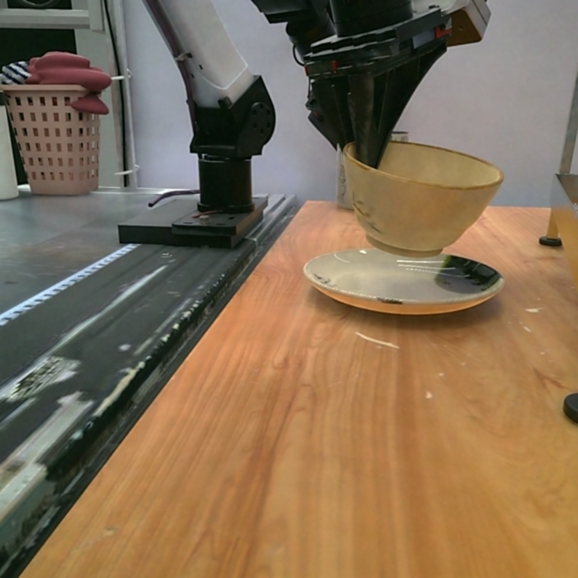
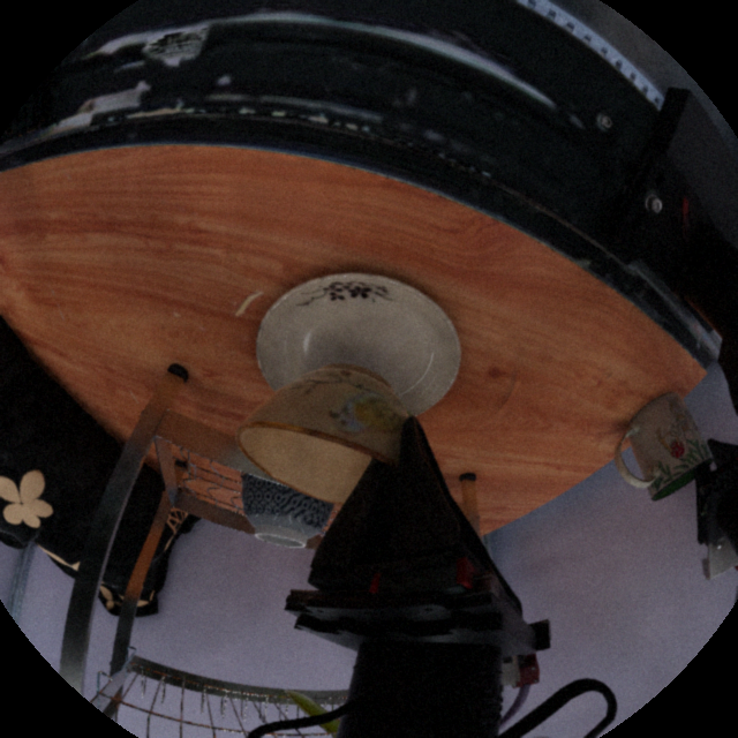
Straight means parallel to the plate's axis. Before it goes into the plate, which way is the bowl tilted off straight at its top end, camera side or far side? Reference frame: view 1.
Camera side

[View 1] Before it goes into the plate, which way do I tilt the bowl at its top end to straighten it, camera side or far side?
Far side

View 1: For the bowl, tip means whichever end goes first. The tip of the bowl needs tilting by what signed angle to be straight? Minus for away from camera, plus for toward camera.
+8°

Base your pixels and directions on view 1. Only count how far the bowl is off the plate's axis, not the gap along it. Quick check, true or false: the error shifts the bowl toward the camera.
True

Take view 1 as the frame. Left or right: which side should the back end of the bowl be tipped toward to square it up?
Left

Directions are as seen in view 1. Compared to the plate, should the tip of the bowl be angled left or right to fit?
Right.

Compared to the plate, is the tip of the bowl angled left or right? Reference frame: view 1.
Left.
